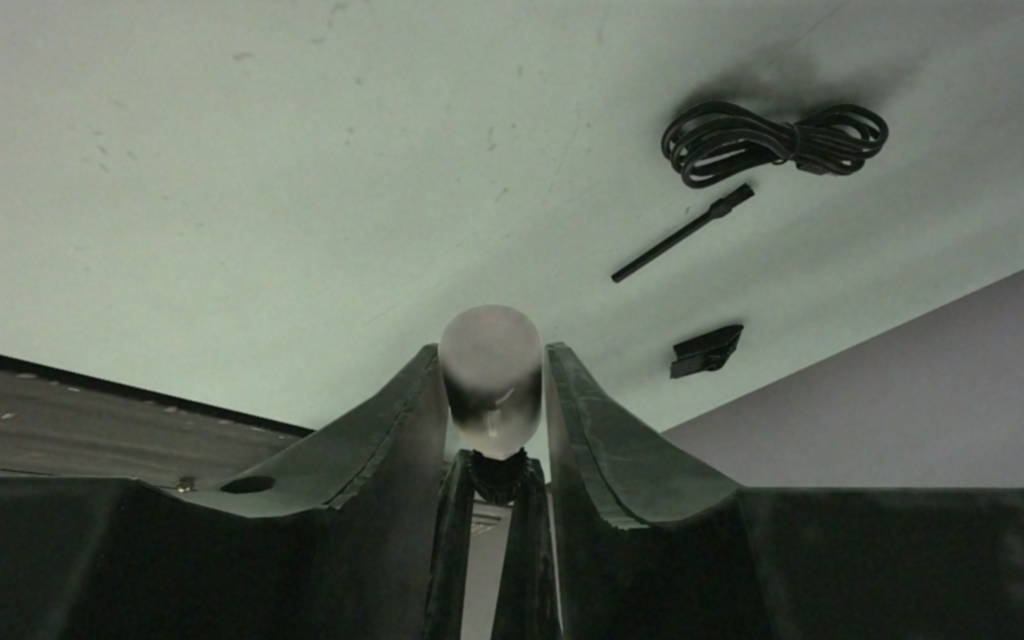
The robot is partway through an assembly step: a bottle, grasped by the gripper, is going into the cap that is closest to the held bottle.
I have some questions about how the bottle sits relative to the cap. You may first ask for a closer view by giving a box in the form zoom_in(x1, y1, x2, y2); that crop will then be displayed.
zoom_in(430, 300, 660, 530)
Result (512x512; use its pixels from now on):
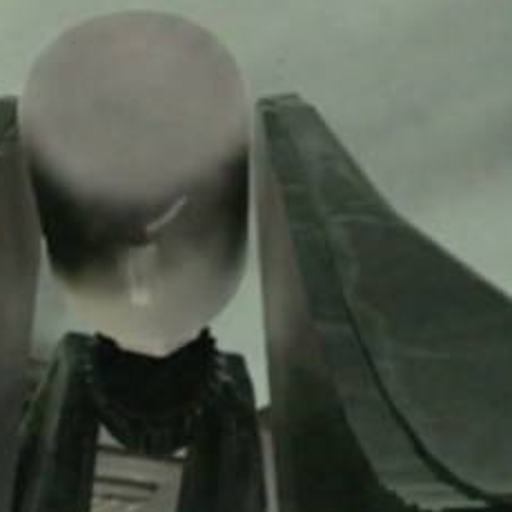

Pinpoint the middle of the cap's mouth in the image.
[153, 359]

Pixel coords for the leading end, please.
[154, 305]

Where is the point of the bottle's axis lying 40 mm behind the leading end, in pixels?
[134, 102]

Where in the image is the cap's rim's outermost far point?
[150, 306]

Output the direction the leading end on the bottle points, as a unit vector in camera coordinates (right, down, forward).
[0.03, 0.58, 0.81]

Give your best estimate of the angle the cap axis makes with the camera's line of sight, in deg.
23°

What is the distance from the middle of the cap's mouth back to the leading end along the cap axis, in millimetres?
15.5 mm

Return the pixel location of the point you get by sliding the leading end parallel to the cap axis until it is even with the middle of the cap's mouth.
[157, 363]

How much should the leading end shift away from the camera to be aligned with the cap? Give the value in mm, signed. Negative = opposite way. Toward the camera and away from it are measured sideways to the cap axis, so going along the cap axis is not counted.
0.4

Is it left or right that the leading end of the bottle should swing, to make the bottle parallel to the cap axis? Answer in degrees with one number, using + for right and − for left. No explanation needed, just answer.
-1
